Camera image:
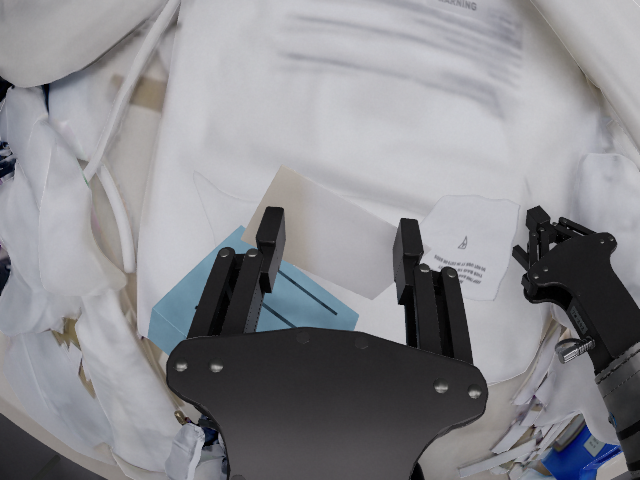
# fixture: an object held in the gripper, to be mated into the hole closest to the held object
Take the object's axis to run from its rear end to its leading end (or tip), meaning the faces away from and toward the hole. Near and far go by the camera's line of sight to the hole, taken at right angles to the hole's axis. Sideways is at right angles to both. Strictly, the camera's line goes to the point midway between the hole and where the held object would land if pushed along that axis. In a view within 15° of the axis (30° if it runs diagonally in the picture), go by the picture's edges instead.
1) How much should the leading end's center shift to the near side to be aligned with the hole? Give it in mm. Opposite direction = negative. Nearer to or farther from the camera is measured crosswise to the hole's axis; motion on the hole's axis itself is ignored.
-6.7

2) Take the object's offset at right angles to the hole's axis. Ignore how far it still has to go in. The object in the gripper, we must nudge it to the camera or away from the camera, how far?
Away from the camera, 6.7 mm.

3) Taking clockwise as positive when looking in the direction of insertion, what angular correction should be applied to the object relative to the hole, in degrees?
17°

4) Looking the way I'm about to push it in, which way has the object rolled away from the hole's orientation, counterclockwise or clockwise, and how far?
Counterclockwise, 17°.

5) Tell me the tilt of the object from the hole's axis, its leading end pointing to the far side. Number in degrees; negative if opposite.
1

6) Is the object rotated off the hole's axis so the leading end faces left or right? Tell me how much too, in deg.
0°

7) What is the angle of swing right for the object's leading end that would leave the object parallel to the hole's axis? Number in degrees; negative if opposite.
0

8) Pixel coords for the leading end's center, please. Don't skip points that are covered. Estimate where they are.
(310, 272)

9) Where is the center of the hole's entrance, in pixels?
(273, 312)

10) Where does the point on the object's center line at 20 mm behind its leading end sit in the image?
(332, 247)

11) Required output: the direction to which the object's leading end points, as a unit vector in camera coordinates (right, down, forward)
[-0.50, 0.61, 0.61]

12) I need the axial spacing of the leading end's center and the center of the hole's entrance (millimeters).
52.1

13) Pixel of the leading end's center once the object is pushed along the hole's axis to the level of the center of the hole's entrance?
(268, 319)

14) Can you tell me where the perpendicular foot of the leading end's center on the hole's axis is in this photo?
(316, 264)

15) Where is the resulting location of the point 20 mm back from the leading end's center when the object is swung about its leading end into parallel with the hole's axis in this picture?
(332, 247)
